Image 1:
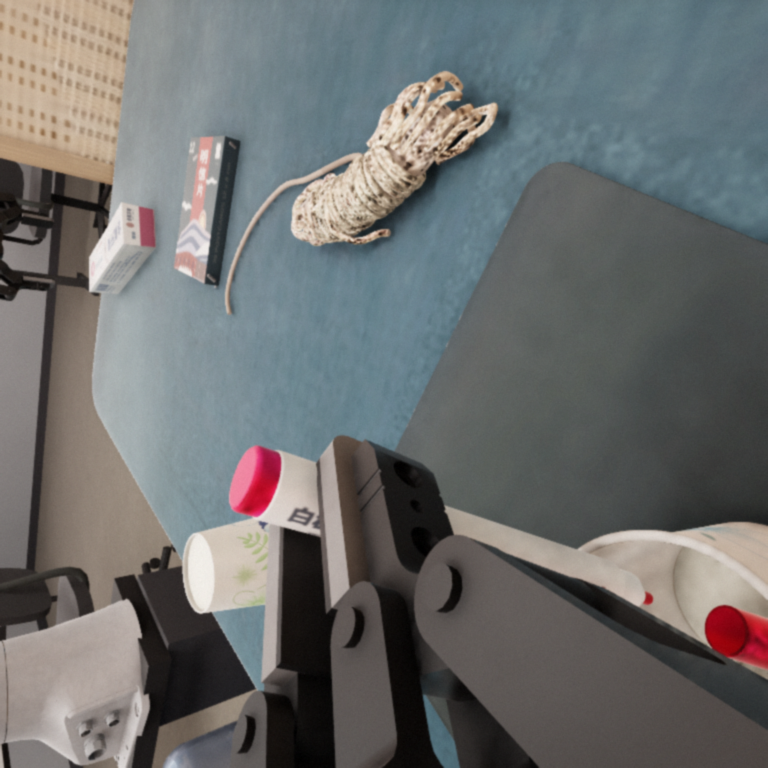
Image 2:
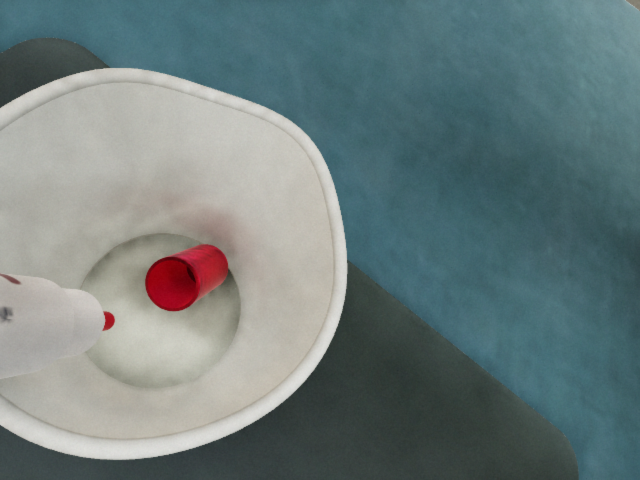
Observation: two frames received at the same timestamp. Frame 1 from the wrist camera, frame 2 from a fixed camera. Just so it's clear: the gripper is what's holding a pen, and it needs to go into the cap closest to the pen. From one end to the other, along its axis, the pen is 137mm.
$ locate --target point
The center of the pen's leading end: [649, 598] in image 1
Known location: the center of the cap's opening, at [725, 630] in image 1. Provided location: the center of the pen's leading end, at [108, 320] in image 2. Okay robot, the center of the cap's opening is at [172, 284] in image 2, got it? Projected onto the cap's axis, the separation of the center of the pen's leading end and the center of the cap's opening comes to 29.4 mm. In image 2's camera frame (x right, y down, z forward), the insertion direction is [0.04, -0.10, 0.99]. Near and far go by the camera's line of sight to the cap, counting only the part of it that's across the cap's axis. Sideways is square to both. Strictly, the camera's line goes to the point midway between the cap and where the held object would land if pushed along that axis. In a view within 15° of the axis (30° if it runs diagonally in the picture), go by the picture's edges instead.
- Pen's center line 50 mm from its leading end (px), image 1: [542, 566]
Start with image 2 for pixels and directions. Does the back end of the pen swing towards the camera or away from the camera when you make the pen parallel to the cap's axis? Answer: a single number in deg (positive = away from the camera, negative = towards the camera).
9
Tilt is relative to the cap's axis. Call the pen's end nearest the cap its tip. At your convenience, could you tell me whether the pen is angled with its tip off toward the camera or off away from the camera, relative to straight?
Away
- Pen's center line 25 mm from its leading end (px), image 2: [23, 324]
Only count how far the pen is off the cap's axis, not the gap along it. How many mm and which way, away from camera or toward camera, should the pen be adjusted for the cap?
2.5 mm toward the camera.
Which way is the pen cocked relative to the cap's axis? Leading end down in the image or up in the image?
Down
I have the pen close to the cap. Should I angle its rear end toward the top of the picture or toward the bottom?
Bottom
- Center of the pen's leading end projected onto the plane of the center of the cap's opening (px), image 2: [165, 290]
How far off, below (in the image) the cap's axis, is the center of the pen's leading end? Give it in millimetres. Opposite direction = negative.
0.6
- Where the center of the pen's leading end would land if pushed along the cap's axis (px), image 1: [721, 622]
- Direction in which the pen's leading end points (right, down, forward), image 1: [0.80, 0.36, 0.47]
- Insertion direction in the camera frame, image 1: [0.91, 0.35, 0.22]
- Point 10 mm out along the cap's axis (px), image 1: [701, 622]
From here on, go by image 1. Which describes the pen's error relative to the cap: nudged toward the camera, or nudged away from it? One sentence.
It's nudged away from the camera.
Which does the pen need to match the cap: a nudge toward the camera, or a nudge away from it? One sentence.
It needs a nudge toward the camera.
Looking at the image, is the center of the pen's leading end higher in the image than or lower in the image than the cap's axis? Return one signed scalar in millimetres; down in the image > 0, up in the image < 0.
-1.9
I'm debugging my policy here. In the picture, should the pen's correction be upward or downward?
Downward
